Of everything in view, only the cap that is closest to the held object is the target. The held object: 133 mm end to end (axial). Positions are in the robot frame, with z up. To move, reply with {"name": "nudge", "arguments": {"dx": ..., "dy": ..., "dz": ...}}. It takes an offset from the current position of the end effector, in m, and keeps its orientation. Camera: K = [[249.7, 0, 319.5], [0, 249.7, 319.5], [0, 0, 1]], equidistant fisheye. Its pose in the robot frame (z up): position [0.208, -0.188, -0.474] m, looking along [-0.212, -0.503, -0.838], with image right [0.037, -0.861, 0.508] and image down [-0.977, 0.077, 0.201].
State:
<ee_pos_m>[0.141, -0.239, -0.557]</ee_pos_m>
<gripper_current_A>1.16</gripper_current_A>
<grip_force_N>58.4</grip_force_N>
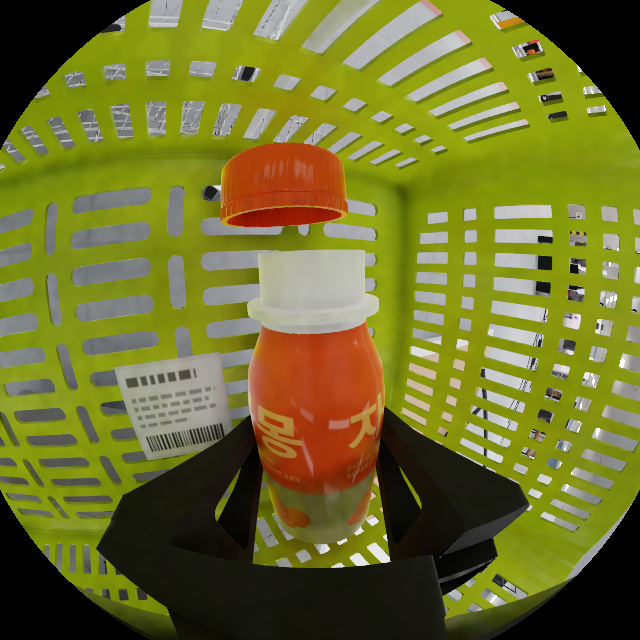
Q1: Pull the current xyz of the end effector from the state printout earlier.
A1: [0.141, -0.239, -0.557]
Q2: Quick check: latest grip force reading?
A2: 58.4 N
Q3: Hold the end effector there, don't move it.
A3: {"name": "nudge", "arguments": {"dx": 0.000, "dy": 0.000, "dz": 0.000}}
